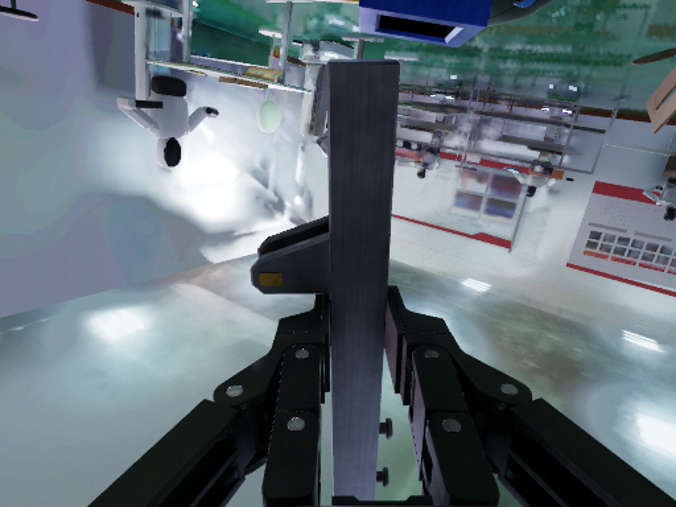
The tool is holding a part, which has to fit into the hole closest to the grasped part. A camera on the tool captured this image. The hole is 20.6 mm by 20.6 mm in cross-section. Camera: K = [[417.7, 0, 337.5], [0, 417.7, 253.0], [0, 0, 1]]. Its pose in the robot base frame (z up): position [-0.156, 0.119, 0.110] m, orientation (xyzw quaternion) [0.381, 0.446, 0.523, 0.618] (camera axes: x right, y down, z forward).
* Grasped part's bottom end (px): (361, 60)
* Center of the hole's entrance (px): (414, 29)

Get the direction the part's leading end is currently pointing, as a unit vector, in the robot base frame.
[-0.16, -0.15, -0.98]
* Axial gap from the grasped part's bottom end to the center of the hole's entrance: 9.9 mm
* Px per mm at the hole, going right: 3.6
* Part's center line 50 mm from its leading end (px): (358, 220)

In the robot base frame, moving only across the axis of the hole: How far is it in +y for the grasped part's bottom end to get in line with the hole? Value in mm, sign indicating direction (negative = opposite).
+13.5

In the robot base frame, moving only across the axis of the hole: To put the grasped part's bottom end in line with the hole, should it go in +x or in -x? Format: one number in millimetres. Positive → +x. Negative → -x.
+0.3
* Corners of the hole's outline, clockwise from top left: (378, 14), (460, 28), (445, 42), (376, 31)

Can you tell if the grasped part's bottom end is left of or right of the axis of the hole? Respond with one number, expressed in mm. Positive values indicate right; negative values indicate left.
-13.5

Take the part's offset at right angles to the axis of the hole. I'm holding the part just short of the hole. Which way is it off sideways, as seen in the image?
Left.

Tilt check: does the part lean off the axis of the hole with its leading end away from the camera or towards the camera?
Towards

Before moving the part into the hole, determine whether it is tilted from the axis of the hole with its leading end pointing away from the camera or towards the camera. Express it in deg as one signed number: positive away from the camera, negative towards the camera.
-10
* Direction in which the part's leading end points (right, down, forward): [0.00, -0.89, -0.46]
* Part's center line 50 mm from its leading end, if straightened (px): (335, 226)
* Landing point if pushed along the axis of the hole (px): (367, 21)

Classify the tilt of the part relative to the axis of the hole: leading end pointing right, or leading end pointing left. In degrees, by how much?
Left, 8°

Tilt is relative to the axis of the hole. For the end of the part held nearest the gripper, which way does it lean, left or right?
right
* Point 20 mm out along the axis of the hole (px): (400, 104)
